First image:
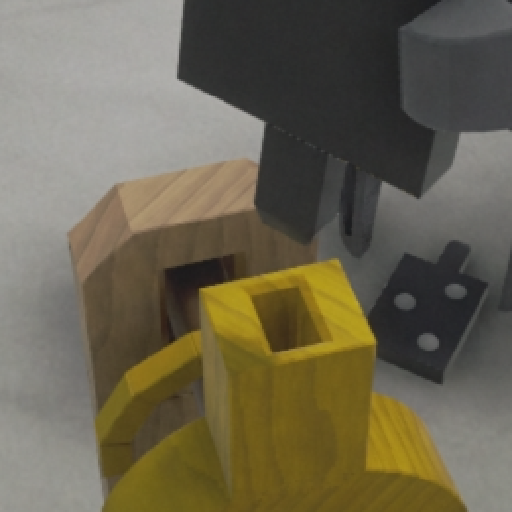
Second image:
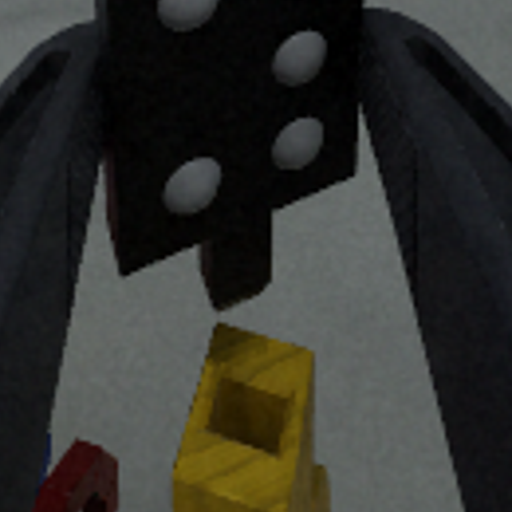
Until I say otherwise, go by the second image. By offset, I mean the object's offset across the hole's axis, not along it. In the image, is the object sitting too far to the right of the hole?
No

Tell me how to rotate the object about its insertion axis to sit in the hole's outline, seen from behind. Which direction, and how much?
Clockwise, 38 degrees

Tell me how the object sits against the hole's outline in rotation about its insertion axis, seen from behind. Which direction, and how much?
Counterclockwise, 38 degrees

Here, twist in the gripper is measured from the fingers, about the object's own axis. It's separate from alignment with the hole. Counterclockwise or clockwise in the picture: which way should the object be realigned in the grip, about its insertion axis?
clockwise

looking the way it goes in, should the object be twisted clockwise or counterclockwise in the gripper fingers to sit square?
clockwise

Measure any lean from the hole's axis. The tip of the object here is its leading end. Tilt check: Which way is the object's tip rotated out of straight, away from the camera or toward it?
The tip is rotated 8° away from the camera.
